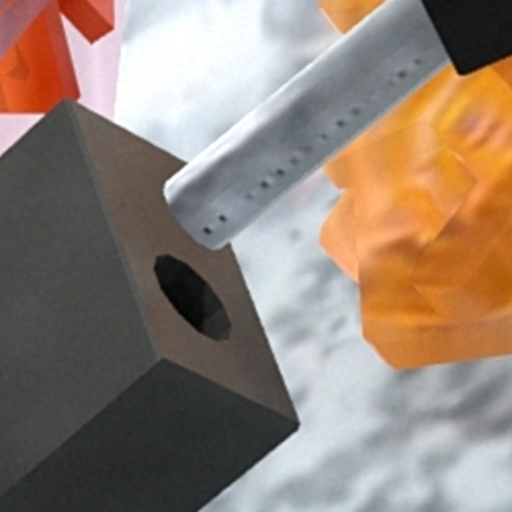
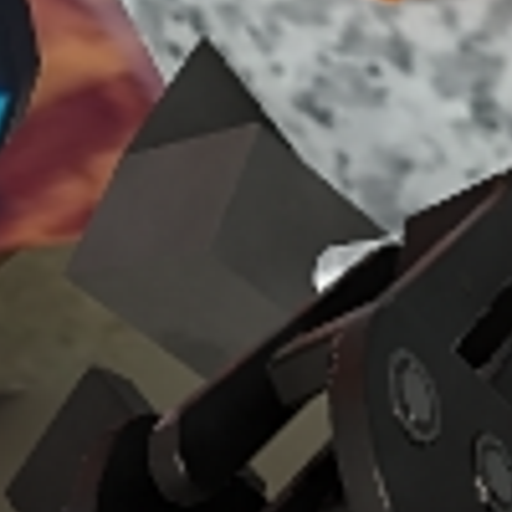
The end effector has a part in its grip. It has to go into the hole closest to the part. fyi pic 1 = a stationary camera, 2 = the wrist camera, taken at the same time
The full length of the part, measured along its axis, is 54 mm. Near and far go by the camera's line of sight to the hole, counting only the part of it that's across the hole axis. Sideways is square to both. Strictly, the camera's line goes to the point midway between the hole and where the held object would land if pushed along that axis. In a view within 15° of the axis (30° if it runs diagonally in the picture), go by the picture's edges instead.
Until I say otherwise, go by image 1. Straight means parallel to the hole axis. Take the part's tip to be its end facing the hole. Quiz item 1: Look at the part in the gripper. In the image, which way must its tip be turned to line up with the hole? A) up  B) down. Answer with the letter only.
B
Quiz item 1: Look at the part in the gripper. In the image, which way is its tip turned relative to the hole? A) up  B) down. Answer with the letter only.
A
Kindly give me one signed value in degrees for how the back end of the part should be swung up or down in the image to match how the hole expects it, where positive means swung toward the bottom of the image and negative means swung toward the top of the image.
-2°
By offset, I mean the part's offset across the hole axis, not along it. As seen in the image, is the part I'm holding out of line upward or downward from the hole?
upward
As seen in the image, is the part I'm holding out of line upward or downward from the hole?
upward
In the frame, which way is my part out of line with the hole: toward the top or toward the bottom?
top
